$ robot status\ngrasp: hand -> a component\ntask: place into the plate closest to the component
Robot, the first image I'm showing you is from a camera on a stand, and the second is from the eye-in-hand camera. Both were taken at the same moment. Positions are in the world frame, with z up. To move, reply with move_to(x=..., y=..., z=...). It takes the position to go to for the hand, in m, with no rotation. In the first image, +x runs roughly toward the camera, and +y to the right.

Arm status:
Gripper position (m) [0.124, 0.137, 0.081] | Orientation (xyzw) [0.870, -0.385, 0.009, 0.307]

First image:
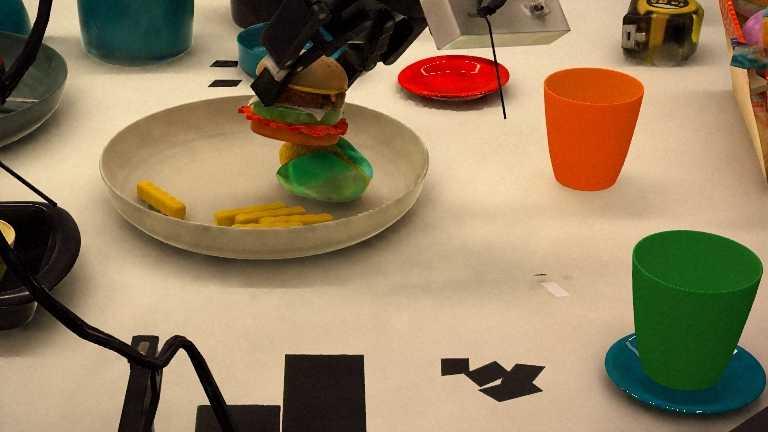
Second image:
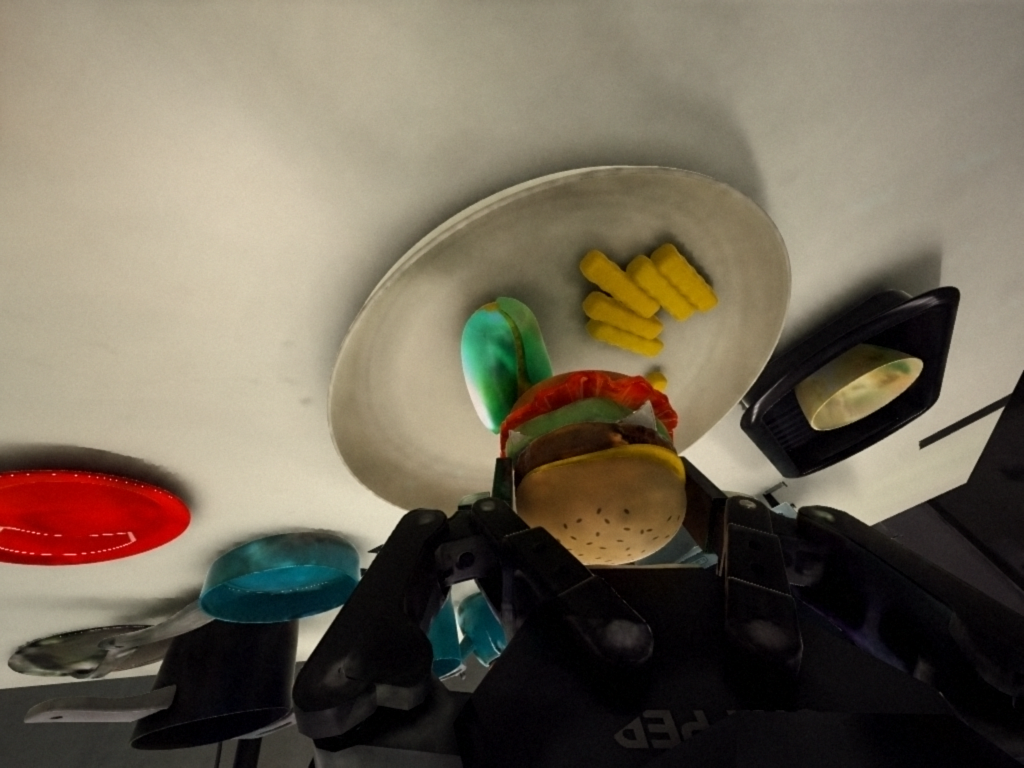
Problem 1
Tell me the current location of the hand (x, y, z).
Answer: [0.124, 0.137, 0.081]
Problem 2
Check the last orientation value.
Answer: [0.870, -0.385, 0.009, 0.307]
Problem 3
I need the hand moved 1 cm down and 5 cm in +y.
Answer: move_to(x=0.124, y=0.187, z=0.071)
